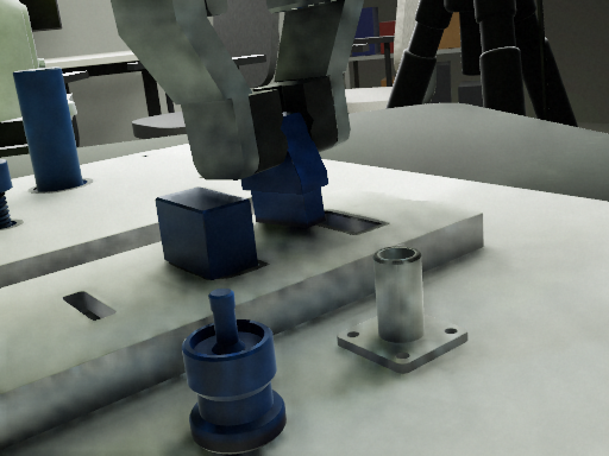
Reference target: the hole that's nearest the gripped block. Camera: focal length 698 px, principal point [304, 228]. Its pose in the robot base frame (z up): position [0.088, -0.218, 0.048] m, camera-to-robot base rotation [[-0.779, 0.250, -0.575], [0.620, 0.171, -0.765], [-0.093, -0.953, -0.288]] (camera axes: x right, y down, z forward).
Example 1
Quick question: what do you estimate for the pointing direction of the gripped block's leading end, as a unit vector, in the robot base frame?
[-0.03, 0.05, -1.00]
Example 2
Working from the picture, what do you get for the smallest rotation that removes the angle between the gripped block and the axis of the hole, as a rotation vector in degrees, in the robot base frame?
[-3, -2, 0]
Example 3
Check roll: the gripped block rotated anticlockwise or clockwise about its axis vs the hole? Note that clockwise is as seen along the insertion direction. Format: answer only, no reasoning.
Anticlockwise
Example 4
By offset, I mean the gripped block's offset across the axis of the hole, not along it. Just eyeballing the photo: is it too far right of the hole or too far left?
It's too far left.
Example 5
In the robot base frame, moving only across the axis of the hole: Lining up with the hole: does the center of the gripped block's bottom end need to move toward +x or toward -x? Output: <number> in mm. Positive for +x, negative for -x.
-9.6
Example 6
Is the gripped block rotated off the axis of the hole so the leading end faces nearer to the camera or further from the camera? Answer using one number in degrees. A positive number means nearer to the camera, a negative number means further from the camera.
+1
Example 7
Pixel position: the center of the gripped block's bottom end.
[290, 221]
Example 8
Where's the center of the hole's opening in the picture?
[340, 220]
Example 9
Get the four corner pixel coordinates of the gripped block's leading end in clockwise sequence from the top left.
[255, 222], [273, 215], [326, 220], [308, 228]
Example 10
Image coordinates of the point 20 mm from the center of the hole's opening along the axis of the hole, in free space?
[334, 141]
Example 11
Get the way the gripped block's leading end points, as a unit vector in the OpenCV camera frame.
[0.15, 0.95, 0.27]
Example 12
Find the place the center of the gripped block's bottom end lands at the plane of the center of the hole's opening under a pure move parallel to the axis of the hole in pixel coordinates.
[290, 225]
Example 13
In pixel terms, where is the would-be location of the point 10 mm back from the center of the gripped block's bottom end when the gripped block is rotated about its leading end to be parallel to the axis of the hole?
[286, 182]
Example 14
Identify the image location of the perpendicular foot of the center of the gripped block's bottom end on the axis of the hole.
[340, 217]
